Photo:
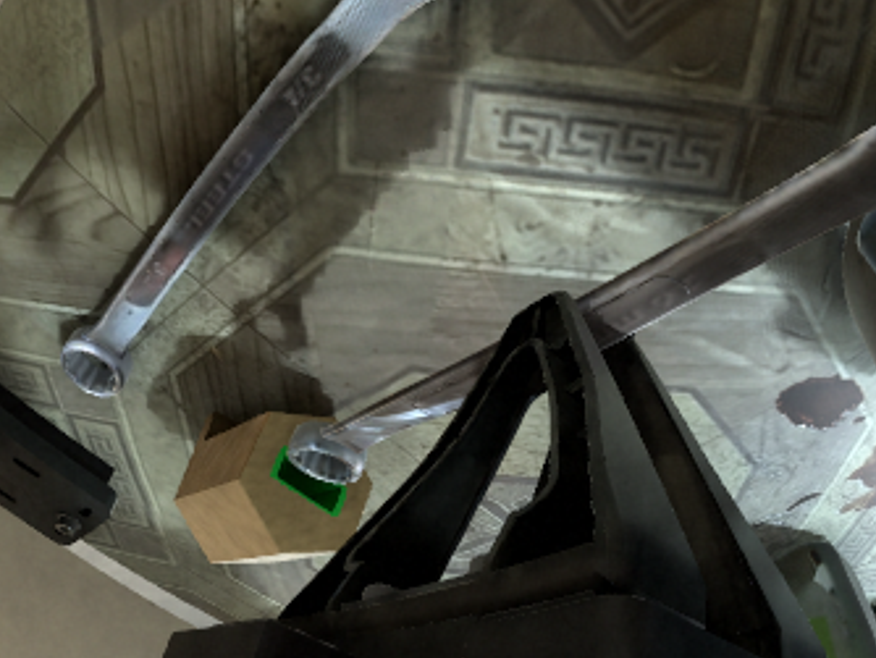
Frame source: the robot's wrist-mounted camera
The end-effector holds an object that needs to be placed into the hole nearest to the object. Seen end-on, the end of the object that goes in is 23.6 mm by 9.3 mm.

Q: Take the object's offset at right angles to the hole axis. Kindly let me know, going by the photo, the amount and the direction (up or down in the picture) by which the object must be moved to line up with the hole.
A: Down, 7.0 mm
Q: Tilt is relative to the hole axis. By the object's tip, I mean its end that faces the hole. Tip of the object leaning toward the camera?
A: No
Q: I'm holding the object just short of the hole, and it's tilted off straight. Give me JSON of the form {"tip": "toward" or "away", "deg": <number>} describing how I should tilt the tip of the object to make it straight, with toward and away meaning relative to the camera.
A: {"tip": "toward", "deg": 3}
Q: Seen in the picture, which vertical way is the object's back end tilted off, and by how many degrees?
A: Up, 2°
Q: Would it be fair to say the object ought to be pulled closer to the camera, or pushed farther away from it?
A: pushed
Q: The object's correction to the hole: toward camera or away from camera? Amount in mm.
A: Away from camera, 6.1 mm.
